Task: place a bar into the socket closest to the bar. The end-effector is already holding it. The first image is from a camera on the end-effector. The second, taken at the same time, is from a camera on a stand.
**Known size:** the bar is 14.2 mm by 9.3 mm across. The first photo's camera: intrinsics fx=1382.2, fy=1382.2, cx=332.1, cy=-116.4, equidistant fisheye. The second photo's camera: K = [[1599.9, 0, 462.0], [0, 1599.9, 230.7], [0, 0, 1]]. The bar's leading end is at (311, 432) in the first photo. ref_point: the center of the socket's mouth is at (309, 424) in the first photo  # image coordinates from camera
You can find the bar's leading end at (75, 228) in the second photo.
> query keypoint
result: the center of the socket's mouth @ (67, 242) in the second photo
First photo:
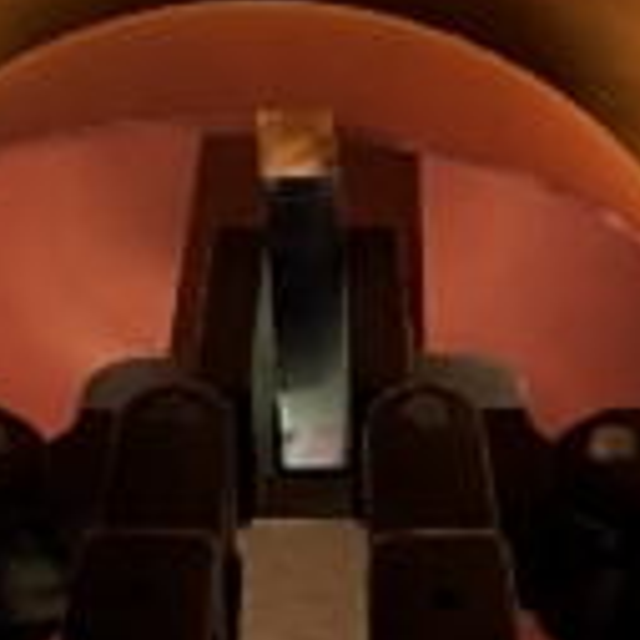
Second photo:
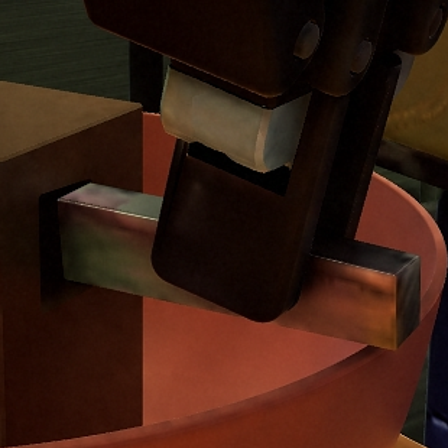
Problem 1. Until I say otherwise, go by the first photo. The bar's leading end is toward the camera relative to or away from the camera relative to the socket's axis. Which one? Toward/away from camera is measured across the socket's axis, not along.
toward
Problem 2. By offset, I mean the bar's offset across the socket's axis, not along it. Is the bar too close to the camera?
Yes.
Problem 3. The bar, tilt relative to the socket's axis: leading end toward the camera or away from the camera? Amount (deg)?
toward, 1°
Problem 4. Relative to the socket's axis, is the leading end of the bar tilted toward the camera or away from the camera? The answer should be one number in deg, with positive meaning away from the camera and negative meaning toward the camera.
-1
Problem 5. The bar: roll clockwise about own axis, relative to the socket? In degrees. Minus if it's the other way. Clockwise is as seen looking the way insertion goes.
-7
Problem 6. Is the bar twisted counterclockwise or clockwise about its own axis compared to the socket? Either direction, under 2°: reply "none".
counterclockwise
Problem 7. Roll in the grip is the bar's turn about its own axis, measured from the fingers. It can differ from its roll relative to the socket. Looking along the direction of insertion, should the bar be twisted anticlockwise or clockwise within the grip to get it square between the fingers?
clockwise
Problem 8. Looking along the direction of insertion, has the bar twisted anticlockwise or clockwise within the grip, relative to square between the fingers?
anticlockwise
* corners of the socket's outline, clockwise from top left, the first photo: (264, 374), (360, 375), (358, 477), (256, 476)
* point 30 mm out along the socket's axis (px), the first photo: (299, 292)
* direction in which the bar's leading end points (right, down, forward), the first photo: [0.02, 0.87, 0.50]
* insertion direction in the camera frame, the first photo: [0.03, 0.86, 0.51]
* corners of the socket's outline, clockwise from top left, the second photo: (38, 196), (92, 172), (93, 286), (41, 315)
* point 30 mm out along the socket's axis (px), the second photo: (235, 276)
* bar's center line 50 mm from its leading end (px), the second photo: (363, 291)
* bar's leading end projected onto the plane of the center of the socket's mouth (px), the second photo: (65, 226)
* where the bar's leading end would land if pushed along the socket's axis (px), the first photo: (312, 439)
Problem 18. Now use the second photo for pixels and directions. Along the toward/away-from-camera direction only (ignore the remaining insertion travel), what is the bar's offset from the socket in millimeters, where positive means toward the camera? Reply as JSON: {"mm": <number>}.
{"mm": 1.5}
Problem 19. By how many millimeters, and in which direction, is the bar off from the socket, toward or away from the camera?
1.5 mm toward the camera
